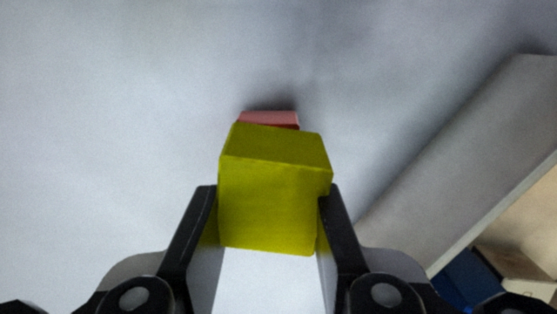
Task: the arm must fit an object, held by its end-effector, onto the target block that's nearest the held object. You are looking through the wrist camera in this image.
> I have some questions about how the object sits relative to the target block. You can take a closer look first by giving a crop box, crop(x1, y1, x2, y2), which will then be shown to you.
crop(170, 20, 370, 220)
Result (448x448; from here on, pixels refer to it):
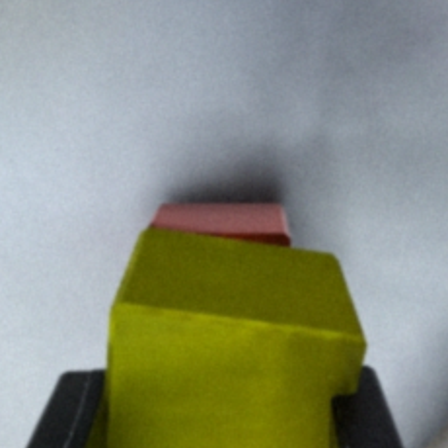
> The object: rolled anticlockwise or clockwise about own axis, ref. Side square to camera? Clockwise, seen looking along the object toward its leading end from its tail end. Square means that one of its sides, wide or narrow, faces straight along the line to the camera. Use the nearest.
Clockwise
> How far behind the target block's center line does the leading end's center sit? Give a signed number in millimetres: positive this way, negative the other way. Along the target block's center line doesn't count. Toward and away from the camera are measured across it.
-7
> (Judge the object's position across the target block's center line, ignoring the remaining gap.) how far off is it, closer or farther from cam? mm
closer, 7 mm
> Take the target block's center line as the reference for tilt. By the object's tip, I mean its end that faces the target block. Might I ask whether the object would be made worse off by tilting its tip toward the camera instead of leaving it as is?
Yes
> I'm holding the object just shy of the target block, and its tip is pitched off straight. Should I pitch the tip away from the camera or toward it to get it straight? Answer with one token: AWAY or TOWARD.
AWAY
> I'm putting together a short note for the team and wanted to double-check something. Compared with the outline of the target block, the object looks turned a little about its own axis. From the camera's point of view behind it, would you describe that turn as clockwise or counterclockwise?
Clockwise
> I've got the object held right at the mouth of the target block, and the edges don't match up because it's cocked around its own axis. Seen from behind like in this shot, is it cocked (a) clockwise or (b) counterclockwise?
a
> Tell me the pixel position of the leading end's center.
[228, 326]
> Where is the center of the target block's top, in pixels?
[216, 305]
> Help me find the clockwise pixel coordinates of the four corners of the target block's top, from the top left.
[138, 233], [291, 233], [288, 371], [146, 371]
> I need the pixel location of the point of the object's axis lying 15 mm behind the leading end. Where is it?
[226, 376]
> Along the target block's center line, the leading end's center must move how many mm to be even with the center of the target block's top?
29 mm
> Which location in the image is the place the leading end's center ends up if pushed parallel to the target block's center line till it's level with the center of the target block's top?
[232, 270]
